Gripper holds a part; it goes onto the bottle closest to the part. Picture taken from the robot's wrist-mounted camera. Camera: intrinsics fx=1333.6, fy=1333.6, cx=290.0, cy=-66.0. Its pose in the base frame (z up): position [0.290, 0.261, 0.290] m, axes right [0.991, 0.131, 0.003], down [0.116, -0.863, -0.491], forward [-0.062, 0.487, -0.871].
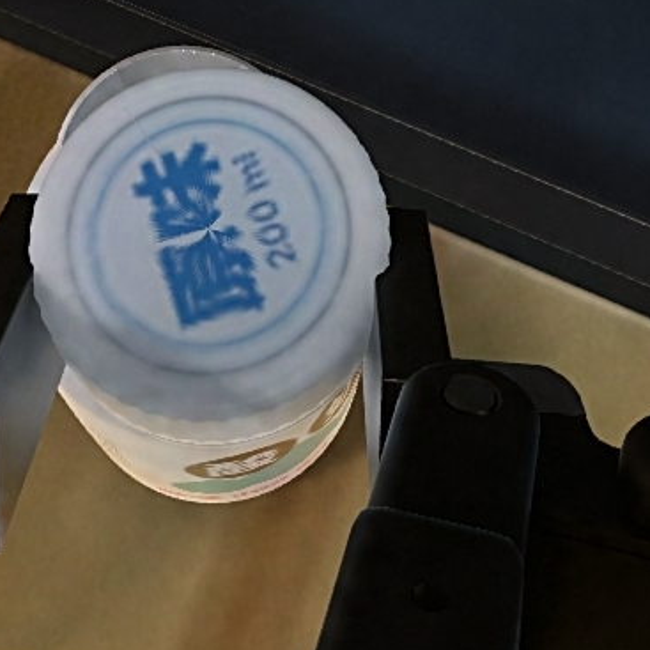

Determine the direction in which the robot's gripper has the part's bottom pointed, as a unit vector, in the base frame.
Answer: [0.01, 0.00, -1.00]

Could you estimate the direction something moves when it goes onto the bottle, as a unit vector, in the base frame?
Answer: [0.00, 0.00, -1.00]

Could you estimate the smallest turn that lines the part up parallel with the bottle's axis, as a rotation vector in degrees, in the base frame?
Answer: [0, 0, 0]

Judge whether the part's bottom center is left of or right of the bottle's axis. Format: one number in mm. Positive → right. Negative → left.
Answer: 2.1

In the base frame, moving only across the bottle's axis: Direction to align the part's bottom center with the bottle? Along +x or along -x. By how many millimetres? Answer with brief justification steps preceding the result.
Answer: Move right ≈ -2.1 mm, along [0.94, 0.34, 0.00]
Move farther from the camera ≈ 18.2 mm, along [-0.34, 0.94, 0.00]
x: -2.1 × 0.94 + 18.2 × -0.34 = -8.2 mm
Answer: 8.2 mm -x

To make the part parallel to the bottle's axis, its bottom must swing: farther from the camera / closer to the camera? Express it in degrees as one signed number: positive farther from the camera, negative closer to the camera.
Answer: 0

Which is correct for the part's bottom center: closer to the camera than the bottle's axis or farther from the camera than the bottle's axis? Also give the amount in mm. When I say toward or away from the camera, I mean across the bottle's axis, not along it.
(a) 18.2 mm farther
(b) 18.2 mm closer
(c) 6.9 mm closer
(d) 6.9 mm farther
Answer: b

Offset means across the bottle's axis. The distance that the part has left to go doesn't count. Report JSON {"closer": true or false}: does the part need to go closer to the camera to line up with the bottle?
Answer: {"closer": false}
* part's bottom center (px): [217, 270]
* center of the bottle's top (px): [179, 160]
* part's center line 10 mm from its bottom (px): [212, 246]
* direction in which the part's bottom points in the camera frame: [0.01, 0.49, 0.87]
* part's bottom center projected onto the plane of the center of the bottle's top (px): [220, 292]
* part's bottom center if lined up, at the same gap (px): [173, 132]
